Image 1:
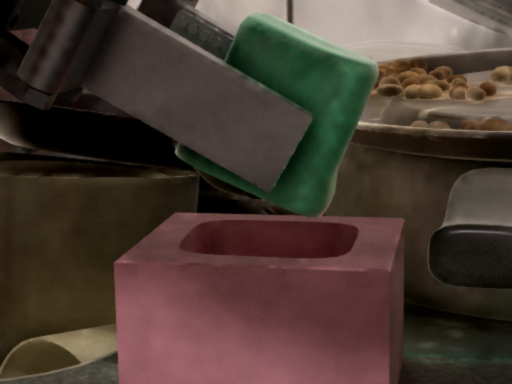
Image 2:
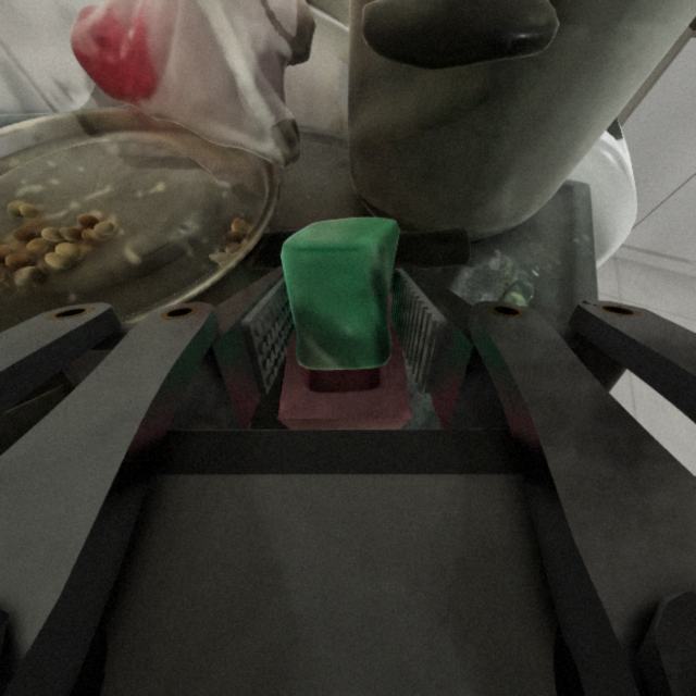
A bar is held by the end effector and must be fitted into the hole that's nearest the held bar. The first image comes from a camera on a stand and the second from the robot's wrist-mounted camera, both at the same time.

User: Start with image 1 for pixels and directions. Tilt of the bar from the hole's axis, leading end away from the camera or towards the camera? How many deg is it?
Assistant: 5° away
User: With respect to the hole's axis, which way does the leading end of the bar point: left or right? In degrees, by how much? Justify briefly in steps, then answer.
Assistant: Leading end at [253, 175]
30 mm back along its center line: [293, 80]
If it were straight, that would be at [252, 71]
The difference has a component of 40.9 px right
At about 3.52 px/mm, that's 40.9 / 3.52 = 11.6 mm
Its tail end leans asin(11.6 / 30) = 23° that way, so its leading end points left
Answer: 23° left
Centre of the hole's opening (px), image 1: [269, 237]
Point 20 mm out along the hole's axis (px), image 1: [268, 170]
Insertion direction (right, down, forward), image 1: [0.02, 0.98, 0.20]
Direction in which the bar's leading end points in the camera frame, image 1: [-0.37, 0.89, 0.26]
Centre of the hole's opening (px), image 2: [344, 346]
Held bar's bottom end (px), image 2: [345, 334]
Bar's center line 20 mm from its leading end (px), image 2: [345, 293]
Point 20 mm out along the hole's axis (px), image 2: [344, 325]
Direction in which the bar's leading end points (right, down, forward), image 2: [0.00, 0.79, 0.62]
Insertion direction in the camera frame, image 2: [0.00, 0.48, 0.88]
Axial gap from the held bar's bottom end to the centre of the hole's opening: 18.6 mm
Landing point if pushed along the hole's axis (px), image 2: [345, 353]
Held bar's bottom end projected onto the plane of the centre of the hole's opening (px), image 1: [255, 237]
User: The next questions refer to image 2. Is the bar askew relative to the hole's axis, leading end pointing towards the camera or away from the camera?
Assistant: Towards
